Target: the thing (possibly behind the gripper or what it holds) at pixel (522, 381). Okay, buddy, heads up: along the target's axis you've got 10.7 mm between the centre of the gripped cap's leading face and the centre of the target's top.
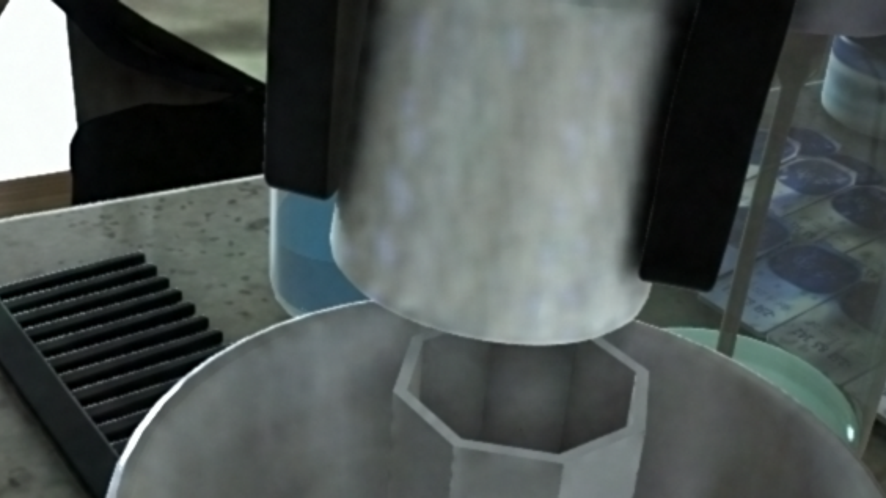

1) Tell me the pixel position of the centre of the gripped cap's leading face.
(485, 274)
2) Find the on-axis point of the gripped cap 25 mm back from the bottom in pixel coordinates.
(530, 47)
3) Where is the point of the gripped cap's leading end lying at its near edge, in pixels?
(476, 346)
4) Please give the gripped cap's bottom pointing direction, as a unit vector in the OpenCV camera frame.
[-0.13, 0.87, 0.47]
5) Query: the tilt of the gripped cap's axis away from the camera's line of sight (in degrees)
66°
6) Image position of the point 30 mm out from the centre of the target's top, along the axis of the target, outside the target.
(553, 127)
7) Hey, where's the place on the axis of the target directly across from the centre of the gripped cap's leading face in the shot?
(533, 298)
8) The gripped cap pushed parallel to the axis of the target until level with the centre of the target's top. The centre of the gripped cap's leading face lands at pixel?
(477, 356)
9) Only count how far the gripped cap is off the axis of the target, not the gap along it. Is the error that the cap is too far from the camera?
Yes
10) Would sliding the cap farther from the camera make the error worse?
Yes
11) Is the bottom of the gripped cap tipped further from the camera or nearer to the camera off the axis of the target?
nearer
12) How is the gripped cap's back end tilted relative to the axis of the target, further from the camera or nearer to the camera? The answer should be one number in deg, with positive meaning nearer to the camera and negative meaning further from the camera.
-6
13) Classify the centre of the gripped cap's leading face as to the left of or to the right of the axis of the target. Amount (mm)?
left, 5.3 mm
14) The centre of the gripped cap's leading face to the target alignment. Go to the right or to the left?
right
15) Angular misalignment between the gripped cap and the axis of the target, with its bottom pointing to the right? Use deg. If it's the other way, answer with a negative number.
-5
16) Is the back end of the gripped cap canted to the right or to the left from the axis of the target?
right
